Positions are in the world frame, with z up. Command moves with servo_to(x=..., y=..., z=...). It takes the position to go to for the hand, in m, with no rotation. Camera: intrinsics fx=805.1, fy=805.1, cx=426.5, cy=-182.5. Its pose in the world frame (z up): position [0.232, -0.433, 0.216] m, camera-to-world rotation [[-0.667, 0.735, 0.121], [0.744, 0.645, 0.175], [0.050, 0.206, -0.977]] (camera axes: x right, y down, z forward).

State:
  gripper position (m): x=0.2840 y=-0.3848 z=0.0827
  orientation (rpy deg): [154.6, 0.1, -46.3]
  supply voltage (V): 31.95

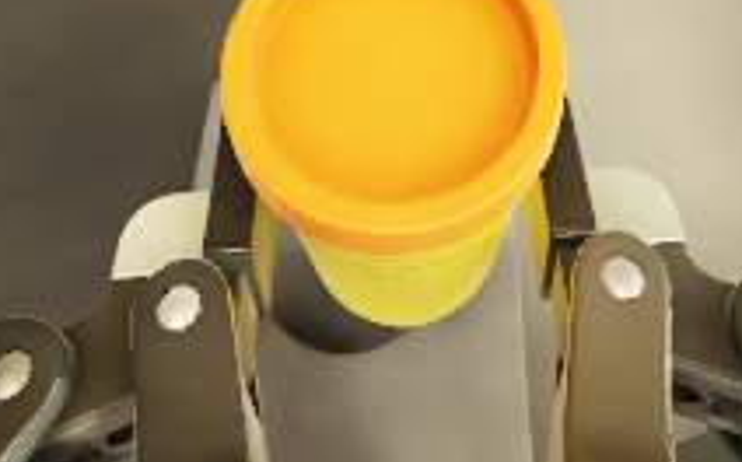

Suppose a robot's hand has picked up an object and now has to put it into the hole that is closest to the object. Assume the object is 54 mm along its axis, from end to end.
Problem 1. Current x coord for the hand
0.2840 m
